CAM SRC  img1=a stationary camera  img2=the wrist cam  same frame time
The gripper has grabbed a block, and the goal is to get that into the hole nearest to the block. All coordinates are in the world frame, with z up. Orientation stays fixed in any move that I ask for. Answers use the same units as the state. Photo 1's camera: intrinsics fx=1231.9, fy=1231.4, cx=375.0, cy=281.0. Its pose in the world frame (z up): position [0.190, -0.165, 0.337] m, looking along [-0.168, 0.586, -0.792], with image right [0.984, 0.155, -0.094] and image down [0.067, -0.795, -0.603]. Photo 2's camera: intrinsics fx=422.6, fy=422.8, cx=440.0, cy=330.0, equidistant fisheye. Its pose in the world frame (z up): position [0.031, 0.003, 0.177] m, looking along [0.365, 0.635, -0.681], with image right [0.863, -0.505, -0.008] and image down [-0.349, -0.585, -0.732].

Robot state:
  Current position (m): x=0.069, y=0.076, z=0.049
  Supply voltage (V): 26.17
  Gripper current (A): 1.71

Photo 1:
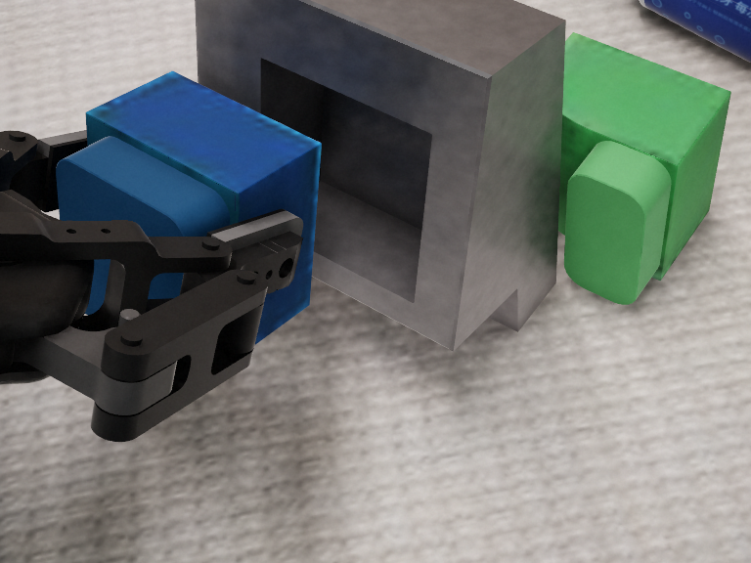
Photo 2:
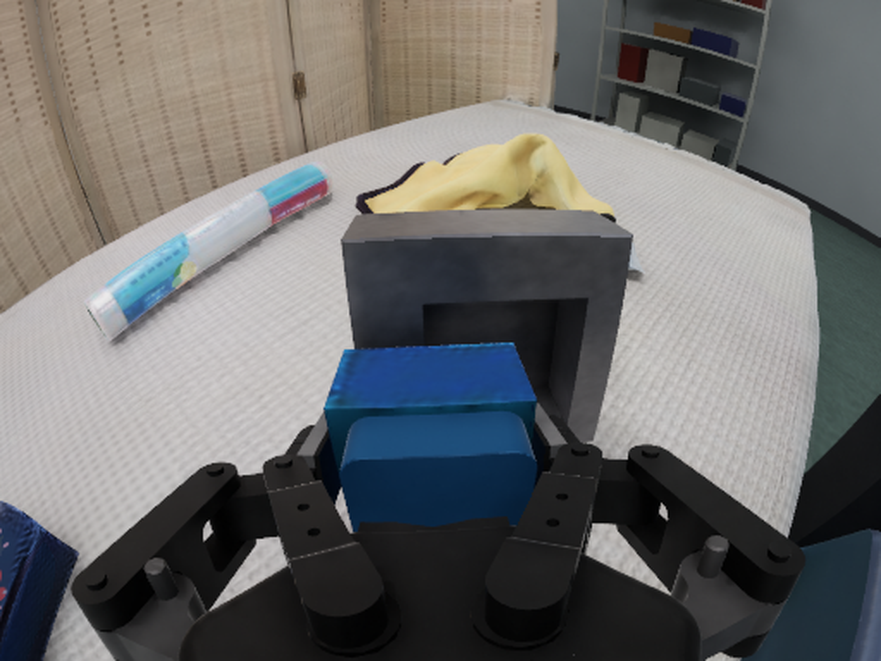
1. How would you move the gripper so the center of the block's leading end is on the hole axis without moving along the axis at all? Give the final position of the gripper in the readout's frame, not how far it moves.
x=0.098, y=0.065, z=0.060
